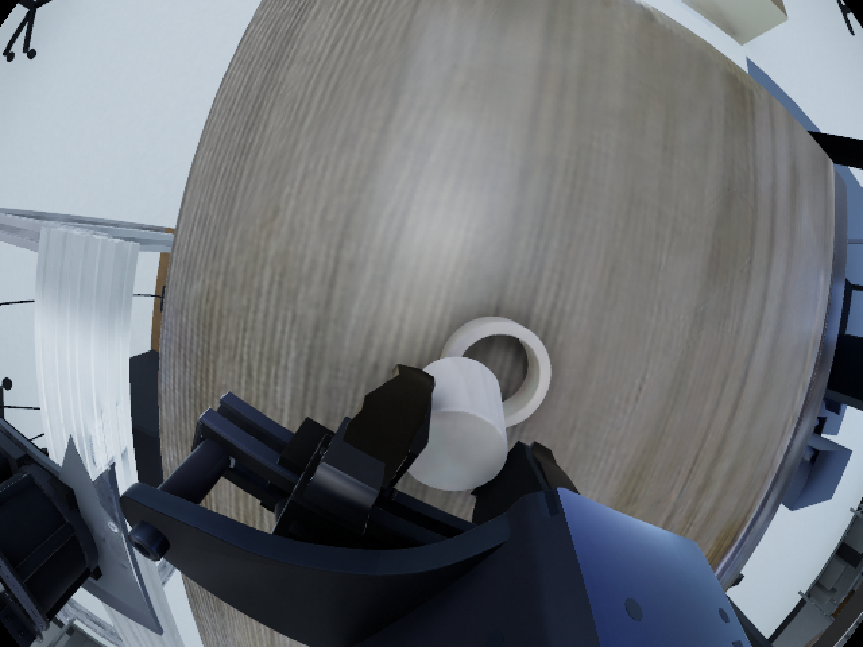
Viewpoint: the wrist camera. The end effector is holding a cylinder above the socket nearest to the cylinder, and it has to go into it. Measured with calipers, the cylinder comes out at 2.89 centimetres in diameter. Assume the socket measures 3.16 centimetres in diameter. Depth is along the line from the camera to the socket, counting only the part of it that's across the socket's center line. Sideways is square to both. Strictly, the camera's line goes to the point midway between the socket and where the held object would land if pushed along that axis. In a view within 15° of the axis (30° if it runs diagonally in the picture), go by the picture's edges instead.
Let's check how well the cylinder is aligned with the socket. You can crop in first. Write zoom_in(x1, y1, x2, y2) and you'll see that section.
zoom_in(340, 220, 640, 520)
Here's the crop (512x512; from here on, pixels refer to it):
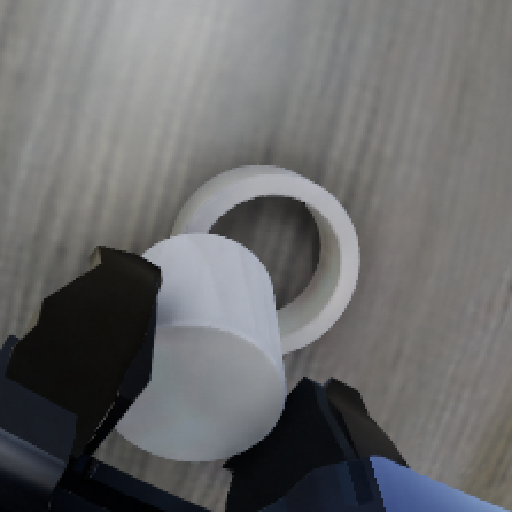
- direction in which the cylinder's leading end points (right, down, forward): [0.10, -0.34, 0.94]
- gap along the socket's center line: 9.0 mm
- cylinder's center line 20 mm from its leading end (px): (194, 361)
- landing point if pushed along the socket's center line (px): (193, 285)
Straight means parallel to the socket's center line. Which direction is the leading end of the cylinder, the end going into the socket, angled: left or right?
right
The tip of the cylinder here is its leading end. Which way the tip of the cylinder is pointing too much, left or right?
It points too much to the right.
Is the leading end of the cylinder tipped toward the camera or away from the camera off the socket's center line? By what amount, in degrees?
toward, 6 degrees
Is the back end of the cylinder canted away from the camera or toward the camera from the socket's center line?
away
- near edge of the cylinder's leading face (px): (160, 241)
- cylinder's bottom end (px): (198, 299)
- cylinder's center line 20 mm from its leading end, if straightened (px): (213, 340)
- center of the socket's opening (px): (270, 270)
